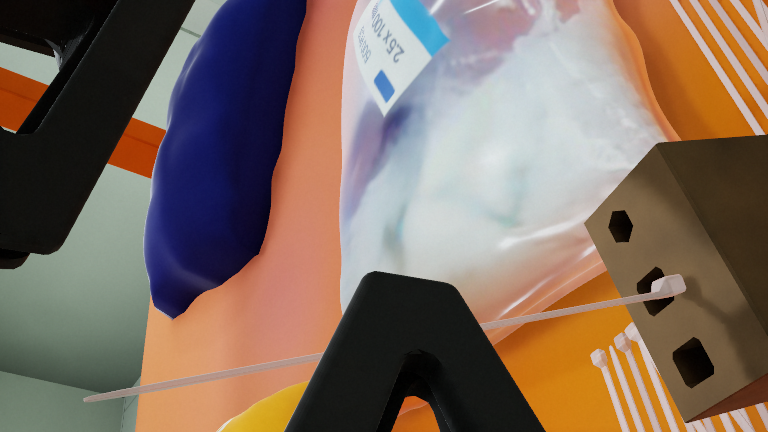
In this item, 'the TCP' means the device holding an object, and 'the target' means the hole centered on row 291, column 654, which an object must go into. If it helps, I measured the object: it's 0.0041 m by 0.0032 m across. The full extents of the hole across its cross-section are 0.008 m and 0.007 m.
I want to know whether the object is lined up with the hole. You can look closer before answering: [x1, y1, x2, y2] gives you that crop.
[478, 130, 768, 420]
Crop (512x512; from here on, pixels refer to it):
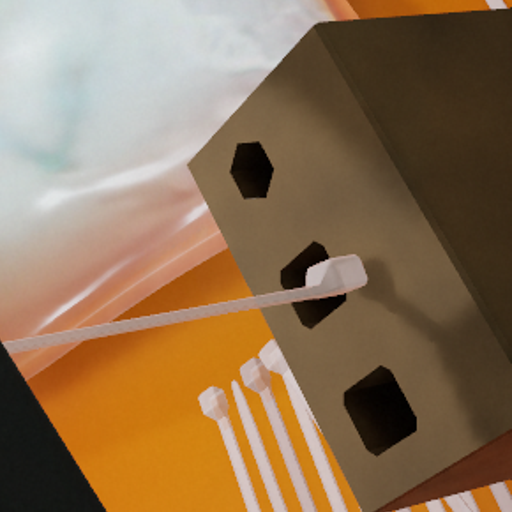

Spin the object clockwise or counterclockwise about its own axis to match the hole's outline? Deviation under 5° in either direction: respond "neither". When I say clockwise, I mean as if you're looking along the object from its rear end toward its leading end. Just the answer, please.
counterclockwise

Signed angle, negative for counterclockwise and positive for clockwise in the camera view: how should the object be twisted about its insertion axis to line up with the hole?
-13°

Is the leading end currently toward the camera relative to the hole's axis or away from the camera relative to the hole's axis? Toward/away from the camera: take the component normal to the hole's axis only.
toward

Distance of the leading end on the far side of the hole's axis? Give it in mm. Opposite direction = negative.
-7.5

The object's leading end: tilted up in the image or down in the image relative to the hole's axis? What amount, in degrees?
0°

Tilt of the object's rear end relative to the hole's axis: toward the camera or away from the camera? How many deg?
0°
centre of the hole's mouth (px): (312, 285)
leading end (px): (353, 273)
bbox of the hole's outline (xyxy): [276, 236, 351, 333]
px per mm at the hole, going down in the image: 9.8
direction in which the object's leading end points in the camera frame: [0.90, -0.10, 0.43]
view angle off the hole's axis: 48°
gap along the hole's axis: 1.5 mm
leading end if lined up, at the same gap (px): (301, 287)
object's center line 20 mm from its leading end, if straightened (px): (191, 301)
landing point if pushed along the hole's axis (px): (364, 271)
